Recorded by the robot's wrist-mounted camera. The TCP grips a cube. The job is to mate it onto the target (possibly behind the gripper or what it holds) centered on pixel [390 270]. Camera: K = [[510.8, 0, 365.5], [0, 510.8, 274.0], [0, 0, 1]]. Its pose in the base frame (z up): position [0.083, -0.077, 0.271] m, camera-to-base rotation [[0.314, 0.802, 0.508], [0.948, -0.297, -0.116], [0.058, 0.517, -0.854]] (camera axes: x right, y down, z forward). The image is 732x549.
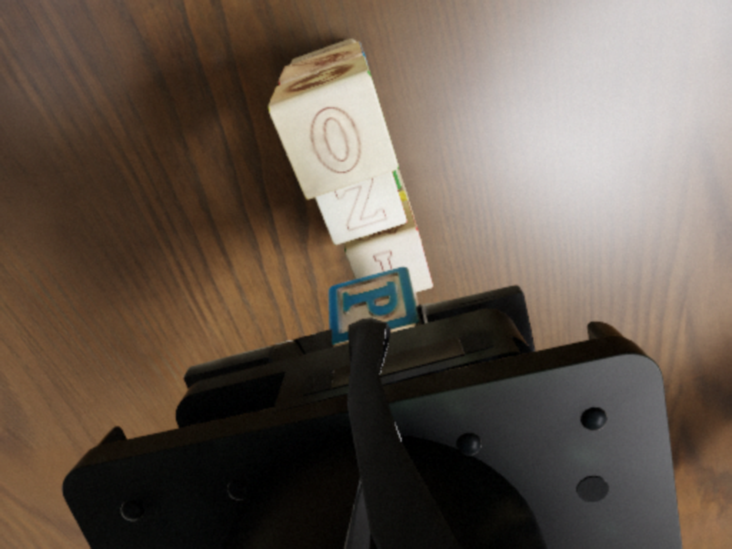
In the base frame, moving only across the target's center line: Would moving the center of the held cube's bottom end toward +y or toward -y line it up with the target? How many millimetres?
7.0 mm +y
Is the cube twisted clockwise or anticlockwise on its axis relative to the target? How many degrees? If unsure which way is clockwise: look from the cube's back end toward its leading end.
0°
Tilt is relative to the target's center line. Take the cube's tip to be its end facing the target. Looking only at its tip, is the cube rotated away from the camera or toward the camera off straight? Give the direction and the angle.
Toward the camera, 8°
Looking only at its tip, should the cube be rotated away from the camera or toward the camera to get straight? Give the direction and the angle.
Away from the camera, 8°
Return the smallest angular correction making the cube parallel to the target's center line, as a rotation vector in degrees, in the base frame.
[-2, -8, 0]
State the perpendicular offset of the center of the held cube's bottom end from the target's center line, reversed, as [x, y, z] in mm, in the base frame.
[-0.8, 7.0, 0.0]
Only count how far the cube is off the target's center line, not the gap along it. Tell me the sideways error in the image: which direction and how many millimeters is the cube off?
Left, 6.8 mm
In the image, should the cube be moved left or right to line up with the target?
Right
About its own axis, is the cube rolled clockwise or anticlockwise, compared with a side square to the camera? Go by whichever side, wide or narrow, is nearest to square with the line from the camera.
Anticlockwise
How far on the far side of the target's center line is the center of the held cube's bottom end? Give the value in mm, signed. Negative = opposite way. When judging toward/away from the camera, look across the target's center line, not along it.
1.9
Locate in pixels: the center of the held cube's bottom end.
[378, 304]
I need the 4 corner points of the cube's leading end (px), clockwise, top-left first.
[328, 285], [406, 264], [424, 321], [352, 340]
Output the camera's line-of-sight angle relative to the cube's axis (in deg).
43
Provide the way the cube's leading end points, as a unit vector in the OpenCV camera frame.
[-0.07, -0.63, 0.77]
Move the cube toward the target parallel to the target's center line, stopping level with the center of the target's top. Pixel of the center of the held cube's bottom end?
[374, 276]
